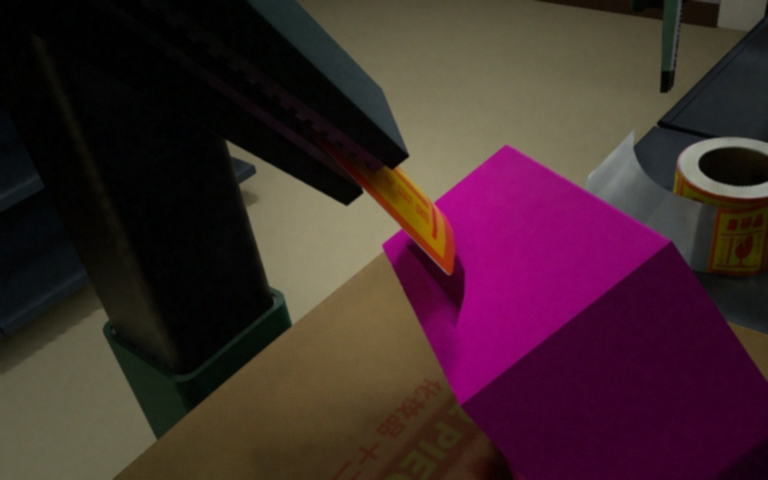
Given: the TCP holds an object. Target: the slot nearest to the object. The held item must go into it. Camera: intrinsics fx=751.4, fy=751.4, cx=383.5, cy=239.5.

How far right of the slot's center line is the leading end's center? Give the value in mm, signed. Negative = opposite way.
4.7

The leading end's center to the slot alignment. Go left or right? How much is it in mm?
Left, 4.7 mm

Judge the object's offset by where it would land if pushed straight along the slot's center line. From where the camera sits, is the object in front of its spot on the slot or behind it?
behind

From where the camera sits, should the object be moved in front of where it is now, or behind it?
in front

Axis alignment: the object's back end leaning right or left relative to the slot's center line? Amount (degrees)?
Left, 4°

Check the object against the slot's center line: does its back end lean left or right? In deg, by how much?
Left, 4°

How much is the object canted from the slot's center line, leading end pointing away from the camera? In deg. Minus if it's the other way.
2

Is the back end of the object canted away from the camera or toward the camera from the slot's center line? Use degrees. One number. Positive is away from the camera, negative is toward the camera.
-2

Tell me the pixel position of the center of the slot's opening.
(442, 268)

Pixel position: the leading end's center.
(434, 226)

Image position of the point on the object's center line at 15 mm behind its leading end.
(393, 184)

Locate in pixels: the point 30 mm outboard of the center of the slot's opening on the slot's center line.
(362, 171)

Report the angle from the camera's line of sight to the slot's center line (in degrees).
66°

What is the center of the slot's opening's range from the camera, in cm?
17.5 cm

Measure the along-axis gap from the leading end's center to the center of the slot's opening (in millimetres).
6.1 mm

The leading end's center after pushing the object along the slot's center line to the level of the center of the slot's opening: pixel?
(449, 245)

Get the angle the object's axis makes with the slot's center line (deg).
5°
